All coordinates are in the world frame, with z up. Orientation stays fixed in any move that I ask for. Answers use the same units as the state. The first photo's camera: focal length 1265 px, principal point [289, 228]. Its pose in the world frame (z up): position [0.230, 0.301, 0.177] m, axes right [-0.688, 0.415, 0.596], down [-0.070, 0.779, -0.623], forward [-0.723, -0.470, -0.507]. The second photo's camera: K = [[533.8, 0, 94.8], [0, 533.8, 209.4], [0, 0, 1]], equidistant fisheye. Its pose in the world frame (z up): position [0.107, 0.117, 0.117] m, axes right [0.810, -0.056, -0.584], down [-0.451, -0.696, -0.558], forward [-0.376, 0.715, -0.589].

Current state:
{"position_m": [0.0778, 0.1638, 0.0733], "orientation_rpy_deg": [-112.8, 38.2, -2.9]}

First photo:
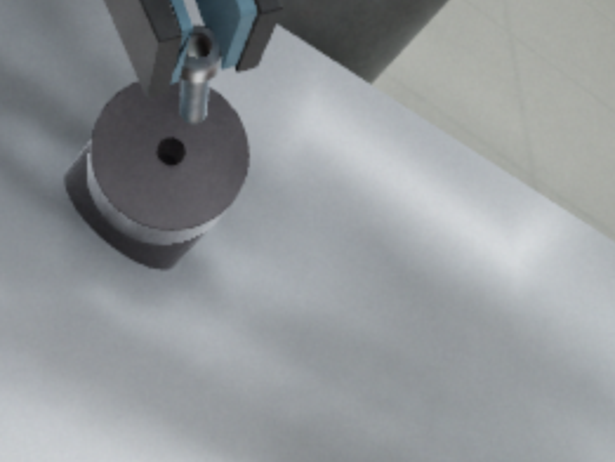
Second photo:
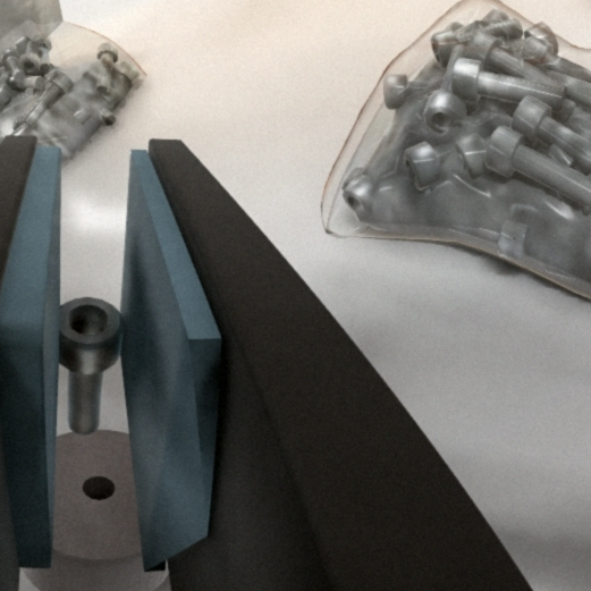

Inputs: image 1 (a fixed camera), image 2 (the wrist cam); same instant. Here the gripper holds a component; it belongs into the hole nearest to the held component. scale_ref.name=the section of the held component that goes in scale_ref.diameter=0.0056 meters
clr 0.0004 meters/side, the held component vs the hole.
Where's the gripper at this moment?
[0.0778, 0.1638, 0.0733]

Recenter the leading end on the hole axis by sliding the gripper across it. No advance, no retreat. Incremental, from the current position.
[0.0020, 0.0021, -0.0029]
